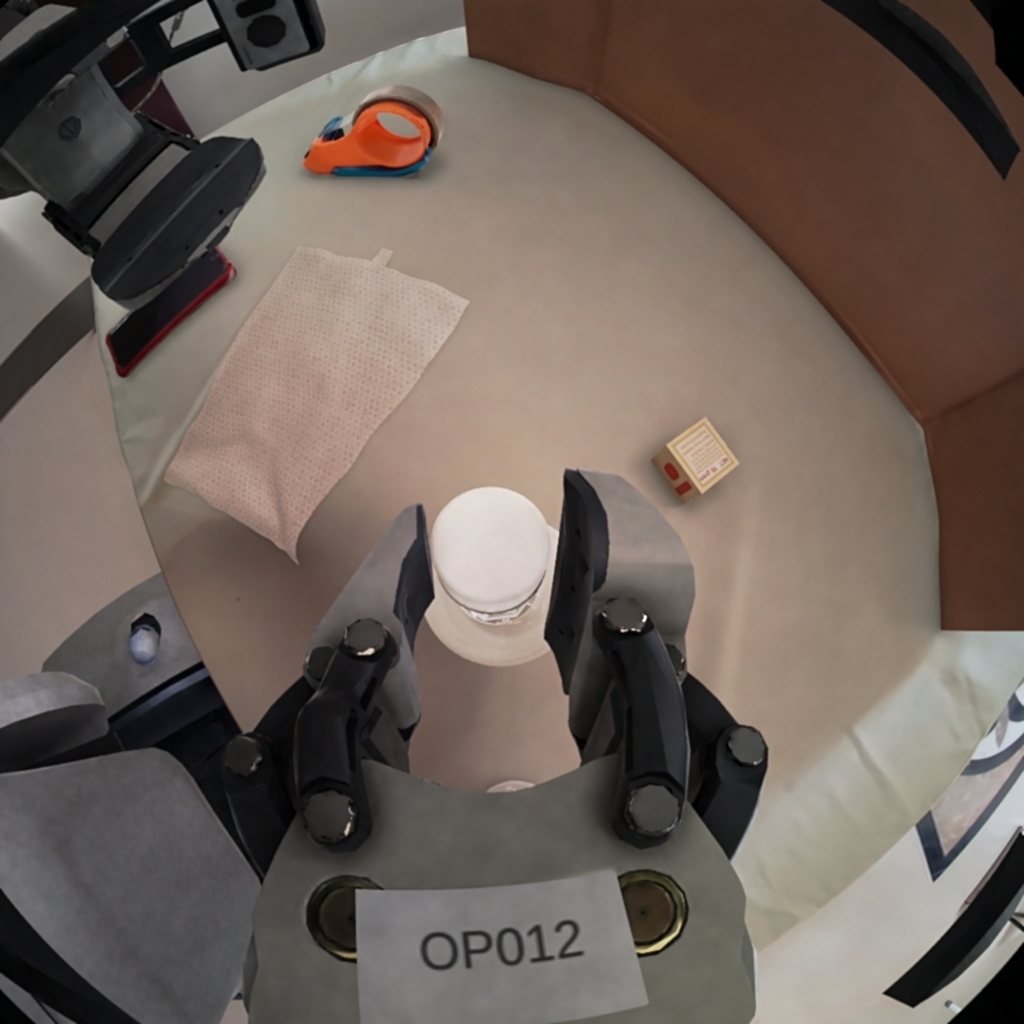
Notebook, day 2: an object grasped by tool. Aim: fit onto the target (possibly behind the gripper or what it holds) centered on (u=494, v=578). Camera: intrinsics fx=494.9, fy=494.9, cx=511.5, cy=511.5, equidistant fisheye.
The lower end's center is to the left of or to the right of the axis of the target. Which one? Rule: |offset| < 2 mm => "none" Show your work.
Lower end at x=491, y=559, target at x=494, y=578
Gap along the axis ≈ 6.5 mm
Pushed straight on, it lands at x=491, y=561
Its miss has a component of 3.3 px left
Scale that way ≈ 3.32 px/mm
Offset = 3.3 / 3.32 = 1.0 mm
So: none
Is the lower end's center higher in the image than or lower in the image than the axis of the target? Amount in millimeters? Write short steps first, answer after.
Lower end at x=491, y=559, target at x=494, y=578
Gap along the axis ≈ 6.5 mm
Pushed straight on, it lands at x=491, y=561
Its miss has a component of 17.2 px toward the top of the picture
Scale that way ≈ 3.3 px/mm
Offset = 17.2 / 3.3 = 5.2 mm
So: higher, 5.2 mm
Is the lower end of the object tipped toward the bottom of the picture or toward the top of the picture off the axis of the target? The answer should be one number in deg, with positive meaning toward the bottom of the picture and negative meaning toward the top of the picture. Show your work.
Lower end at x=491, y=559
20 mm back along its center line: x=489, y=542
If it were straight, that would be at x=488, y=553
The difference has a component of 10.5 px toward the top of the picture
At about 3.98 px/mm, that's 10.5 / 3.98 = 2.6 mm
Its top leans asin(2.6 / 20) = 7° that way, so its lower end points toward the bottom of the picture
So: 7
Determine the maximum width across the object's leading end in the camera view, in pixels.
111 px
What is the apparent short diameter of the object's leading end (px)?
108 px
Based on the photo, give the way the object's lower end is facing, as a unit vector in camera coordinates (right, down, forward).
[-0.02, 0.30, 0.95]
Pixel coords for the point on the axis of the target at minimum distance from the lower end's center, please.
x=494, y=577
